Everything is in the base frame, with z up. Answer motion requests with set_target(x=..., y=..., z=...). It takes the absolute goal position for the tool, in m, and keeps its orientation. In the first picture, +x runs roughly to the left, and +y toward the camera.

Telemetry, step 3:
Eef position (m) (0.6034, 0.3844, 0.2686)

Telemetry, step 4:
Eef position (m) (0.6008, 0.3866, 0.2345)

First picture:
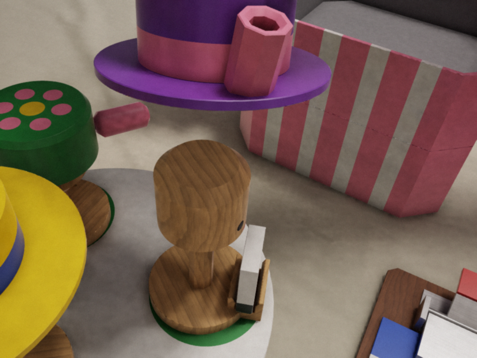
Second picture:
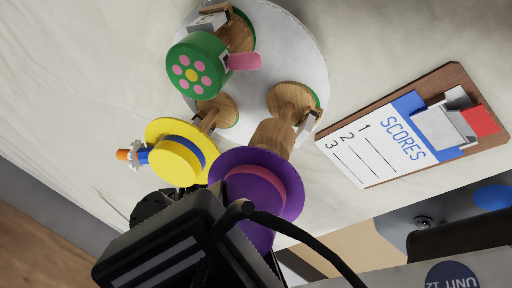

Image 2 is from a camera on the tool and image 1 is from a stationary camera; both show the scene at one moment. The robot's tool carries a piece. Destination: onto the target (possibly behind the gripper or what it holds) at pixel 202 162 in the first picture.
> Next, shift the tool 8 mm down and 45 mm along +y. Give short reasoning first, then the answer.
Now at (0.6008, 0.3866, 0.2345)
Move by (0.0000, 0.0450, -0.0080)
x: 0.6008 + 0.0000 = 0.6008
y: 0.3866 + 0.0450 = 0.4316
z: 0.2345 - 0.0080 = 0.2265
Answer: set_target(x=0.6008, y=0.4316, z=0.2265)
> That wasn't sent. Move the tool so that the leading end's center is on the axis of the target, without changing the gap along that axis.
set_target(x=0.6038, y=0.3903, z=0.2345)
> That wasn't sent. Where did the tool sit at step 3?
(0.6034, 0.3844, 0.2686)
